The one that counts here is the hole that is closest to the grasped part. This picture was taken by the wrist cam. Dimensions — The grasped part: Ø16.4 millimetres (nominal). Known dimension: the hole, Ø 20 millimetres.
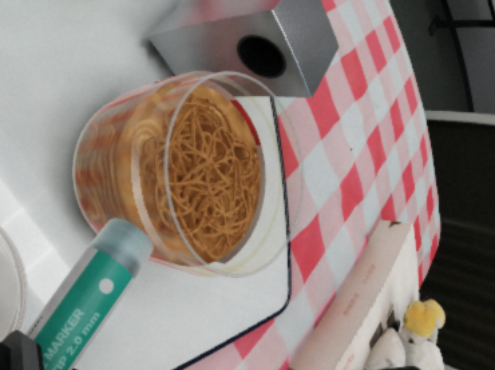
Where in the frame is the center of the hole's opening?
(261, 57)

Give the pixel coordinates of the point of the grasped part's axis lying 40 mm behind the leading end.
(52, 346)

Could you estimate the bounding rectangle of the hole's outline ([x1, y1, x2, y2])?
[239, 37, 283, 76]

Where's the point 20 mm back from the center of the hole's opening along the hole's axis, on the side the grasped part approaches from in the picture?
(242, 83)

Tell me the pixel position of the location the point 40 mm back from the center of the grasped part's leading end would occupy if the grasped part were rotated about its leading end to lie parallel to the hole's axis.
(51, 345)

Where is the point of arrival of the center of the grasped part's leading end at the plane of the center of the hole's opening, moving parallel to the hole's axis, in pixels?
(271, 44)

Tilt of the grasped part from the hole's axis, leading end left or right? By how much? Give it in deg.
Left, 1 degree

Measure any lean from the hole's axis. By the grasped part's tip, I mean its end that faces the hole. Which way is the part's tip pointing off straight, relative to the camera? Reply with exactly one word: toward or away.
away

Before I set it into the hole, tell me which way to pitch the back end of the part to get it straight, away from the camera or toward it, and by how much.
Away from the camera by 4°

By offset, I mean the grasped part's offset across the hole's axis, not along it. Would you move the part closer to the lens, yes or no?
No

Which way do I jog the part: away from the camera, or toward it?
away
